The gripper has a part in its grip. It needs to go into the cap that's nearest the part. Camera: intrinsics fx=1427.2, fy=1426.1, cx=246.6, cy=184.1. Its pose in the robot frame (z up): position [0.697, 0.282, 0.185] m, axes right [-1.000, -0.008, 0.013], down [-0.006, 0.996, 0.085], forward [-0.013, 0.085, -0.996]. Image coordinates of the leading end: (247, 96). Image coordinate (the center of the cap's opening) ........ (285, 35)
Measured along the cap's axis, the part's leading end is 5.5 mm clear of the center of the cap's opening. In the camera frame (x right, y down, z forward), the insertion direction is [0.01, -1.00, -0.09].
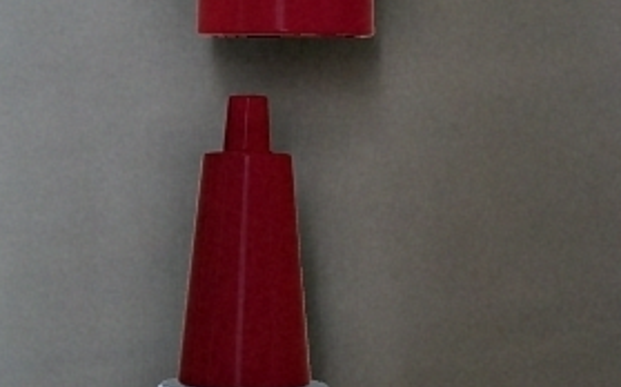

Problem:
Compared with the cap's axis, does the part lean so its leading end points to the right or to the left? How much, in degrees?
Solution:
0°
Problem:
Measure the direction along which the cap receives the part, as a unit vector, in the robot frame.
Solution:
[0.00, -1.00, 0.00]
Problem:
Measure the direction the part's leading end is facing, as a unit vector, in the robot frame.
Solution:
[-0.01, -0.99, -0.10]
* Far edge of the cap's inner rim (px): (284, 37)
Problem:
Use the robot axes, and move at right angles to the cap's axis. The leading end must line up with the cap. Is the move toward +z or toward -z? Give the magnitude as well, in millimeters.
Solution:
Unclear from this view: somewhere between 12.0 mm -z and 8.0 mm +z. A closer look or another angle would help.
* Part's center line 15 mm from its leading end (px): (245, 264)
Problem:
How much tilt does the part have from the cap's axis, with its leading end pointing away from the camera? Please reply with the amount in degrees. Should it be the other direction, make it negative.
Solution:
6
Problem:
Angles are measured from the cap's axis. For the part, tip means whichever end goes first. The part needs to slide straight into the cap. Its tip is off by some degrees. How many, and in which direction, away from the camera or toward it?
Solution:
6 degrees, away from the camera.
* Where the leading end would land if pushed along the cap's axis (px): (248, 34)
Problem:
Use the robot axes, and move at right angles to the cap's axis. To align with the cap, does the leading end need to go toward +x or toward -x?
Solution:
-x
